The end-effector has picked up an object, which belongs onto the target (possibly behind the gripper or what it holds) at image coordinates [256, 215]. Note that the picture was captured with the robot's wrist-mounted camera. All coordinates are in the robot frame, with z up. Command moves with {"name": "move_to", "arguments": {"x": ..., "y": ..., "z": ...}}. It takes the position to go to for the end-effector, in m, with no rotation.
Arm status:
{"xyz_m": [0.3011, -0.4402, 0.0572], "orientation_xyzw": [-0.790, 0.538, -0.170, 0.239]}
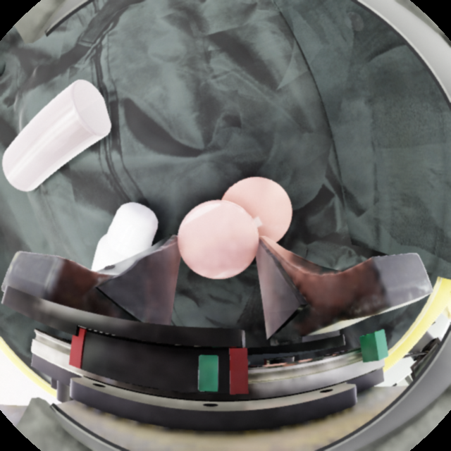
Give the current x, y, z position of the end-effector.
[0.3011, -0.4402, 0.0572]
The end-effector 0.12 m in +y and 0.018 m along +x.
{"name": "move_to", "arguments": {"x": 0.3191, "y": -0.3202, "z": 0.0572}}
